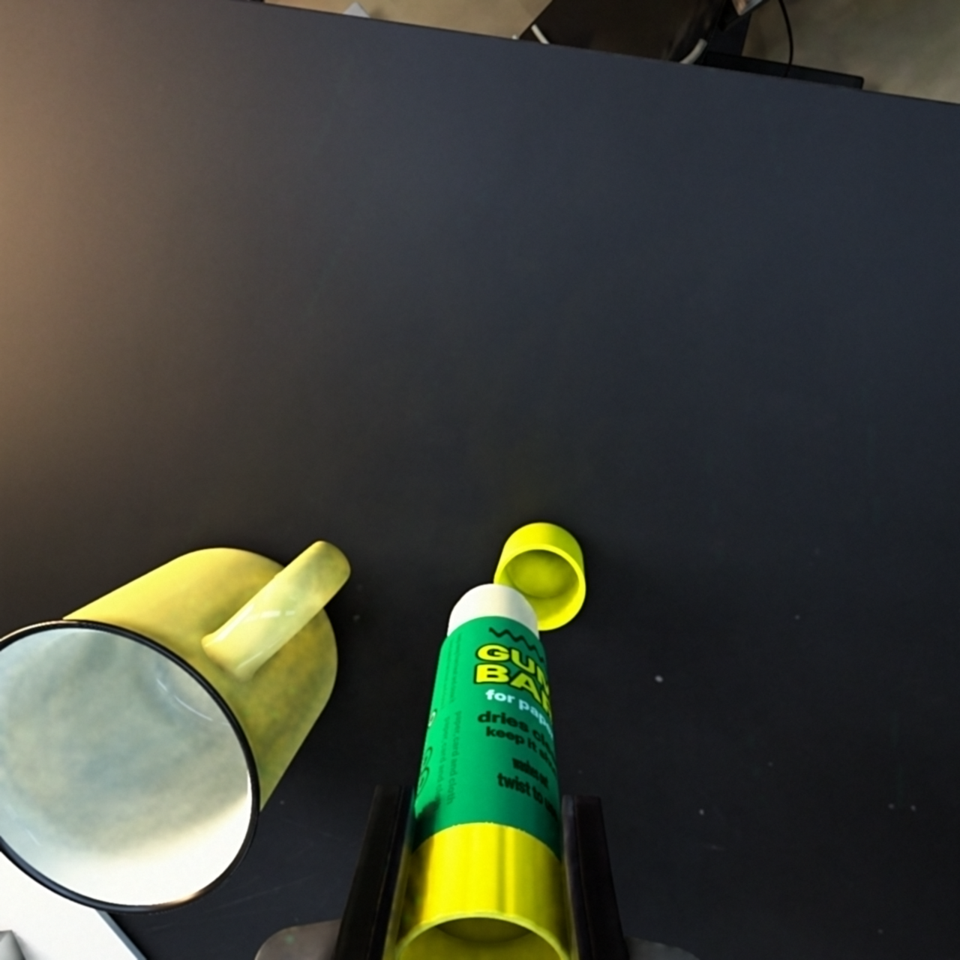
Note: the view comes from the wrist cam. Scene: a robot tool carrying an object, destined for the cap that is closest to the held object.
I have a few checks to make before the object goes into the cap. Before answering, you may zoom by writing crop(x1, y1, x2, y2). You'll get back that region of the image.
crop(360, 380, 810, 830)
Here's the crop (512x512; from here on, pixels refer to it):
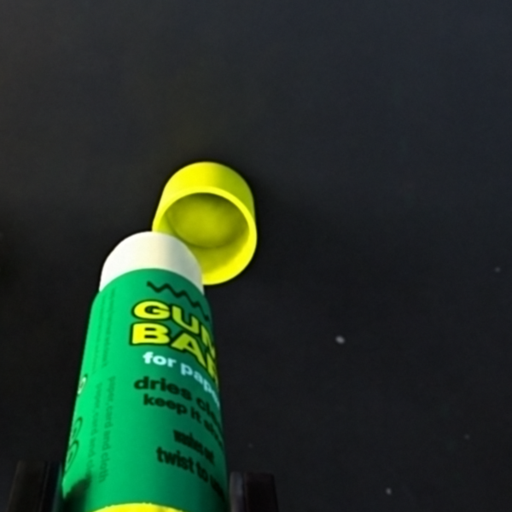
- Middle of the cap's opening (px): (203, 236)
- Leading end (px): (152, 271)
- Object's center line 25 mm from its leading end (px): (150, 324)
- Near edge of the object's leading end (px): (160, 231)
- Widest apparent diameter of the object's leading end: 90 px
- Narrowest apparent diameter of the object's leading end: 79 px
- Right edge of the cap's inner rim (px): (250, 246)
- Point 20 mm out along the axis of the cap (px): (200, 263)
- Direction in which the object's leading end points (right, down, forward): [0.04, -0.32, 0.95]
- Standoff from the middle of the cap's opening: 0.018 m
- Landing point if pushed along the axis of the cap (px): (159, 246)
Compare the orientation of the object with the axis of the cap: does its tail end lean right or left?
Right
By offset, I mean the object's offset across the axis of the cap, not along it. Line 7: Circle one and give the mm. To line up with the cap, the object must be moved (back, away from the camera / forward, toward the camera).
Forward, toward the camera, 6 mm
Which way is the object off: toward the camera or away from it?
Away from the camera, 6 mm.
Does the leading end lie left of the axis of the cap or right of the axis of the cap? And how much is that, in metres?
0.012 m left
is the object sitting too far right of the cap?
no
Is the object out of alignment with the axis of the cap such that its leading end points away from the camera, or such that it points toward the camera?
Toward
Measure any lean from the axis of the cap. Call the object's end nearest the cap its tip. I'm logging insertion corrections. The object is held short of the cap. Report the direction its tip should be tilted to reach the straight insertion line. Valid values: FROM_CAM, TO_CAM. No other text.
FROM_CAM
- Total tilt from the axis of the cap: 8 deg
